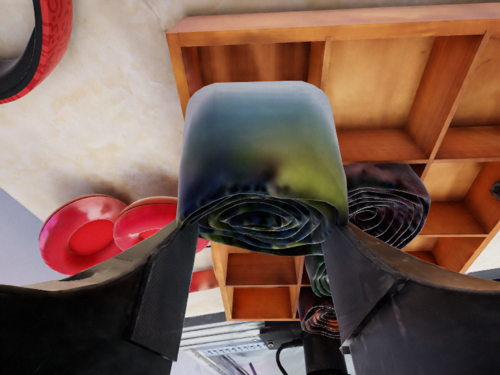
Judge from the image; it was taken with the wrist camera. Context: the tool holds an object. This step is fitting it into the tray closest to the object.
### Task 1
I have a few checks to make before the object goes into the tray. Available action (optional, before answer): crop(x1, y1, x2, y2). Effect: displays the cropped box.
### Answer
crop(90, 0, 400, 310)
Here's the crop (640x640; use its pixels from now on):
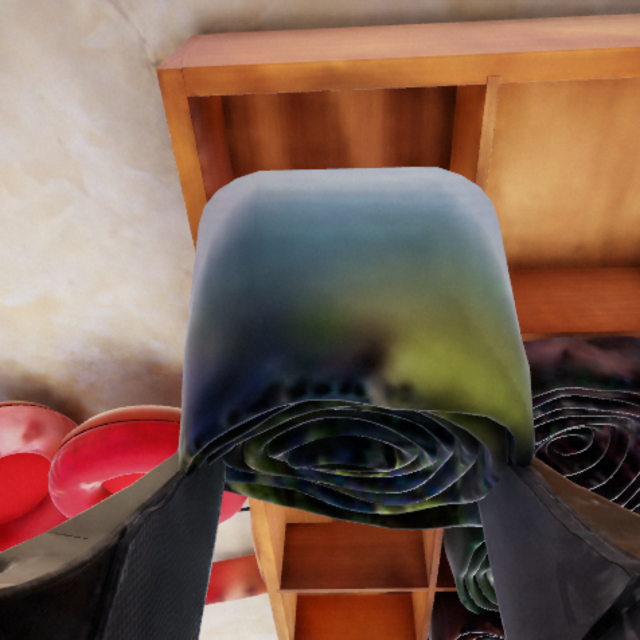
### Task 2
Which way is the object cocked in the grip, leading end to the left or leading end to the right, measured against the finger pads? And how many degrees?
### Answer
right, 1°
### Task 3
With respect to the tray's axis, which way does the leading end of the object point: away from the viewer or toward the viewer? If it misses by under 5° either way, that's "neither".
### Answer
toward
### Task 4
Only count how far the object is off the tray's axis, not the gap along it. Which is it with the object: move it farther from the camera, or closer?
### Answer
Move it closer to the camera, 4 mm.
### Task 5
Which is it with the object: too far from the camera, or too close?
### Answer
Too far from the camera, 4 mm.
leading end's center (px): (347, 276)
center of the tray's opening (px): (340, 231)
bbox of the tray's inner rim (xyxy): [186, 82, 488, 340]
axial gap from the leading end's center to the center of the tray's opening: 21 mm
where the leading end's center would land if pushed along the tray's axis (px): (347, 243)
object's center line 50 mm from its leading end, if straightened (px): (348, 389)
